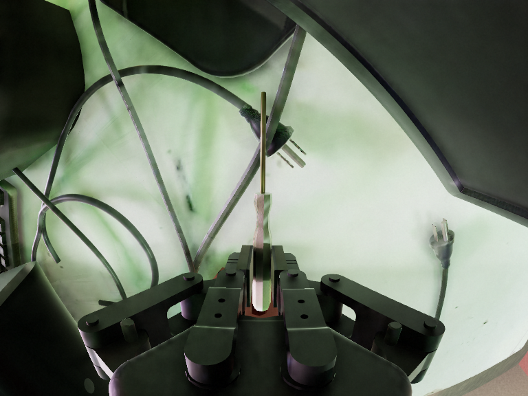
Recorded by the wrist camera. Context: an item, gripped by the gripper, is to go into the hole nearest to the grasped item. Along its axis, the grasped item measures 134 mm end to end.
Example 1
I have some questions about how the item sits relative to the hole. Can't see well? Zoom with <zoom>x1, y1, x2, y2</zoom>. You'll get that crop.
<zoom>190, 230, 310, 350</zoom>
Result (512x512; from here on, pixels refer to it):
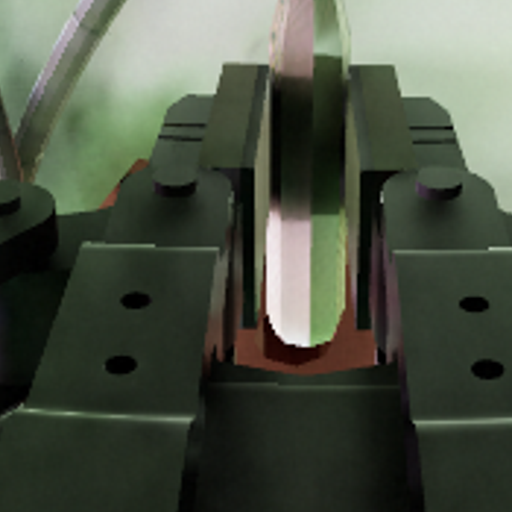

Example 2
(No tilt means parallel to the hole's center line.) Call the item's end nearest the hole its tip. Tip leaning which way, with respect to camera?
Toward the camera.

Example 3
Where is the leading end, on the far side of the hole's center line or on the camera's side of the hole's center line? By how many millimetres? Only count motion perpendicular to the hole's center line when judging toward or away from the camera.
6.9 mm to the camera's side

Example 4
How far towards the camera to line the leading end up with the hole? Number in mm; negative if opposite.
-6.9

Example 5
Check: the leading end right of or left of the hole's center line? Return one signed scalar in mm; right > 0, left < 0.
1.9

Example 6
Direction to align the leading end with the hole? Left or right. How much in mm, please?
1.9 mm left

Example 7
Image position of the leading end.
x=305, y=327

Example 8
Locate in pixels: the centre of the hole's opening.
x=293, y=337

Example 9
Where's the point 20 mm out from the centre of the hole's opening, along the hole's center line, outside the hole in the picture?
x=292, y=242

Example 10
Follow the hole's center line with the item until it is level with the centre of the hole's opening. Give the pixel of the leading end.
x=305, y=365

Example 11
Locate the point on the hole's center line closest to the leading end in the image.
x=293, y=299
